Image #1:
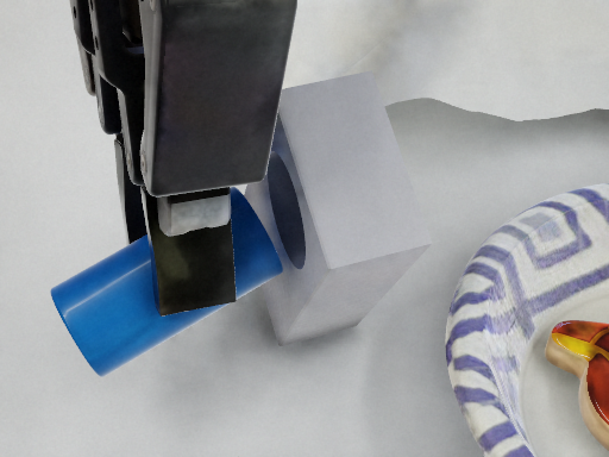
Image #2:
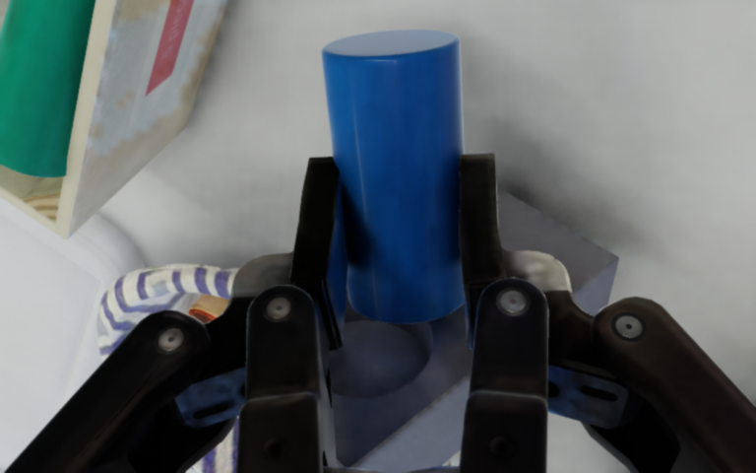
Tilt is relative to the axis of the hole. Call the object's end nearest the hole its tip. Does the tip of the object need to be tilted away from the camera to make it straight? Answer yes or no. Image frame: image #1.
yes
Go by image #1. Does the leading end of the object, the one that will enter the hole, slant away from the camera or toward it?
toward
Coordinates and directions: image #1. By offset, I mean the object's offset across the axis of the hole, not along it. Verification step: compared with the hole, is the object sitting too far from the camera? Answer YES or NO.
YES
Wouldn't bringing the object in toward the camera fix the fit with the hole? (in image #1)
Yes
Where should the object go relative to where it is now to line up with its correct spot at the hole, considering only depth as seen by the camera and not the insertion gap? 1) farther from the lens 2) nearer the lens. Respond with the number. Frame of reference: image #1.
2
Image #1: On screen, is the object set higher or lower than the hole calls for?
lower
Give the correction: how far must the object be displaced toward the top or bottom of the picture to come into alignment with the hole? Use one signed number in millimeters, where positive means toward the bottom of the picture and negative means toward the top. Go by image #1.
-3 mm
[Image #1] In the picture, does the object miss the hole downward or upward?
It misses downward in the picture.
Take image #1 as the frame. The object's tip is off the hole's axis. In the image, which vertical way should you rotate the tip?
Down
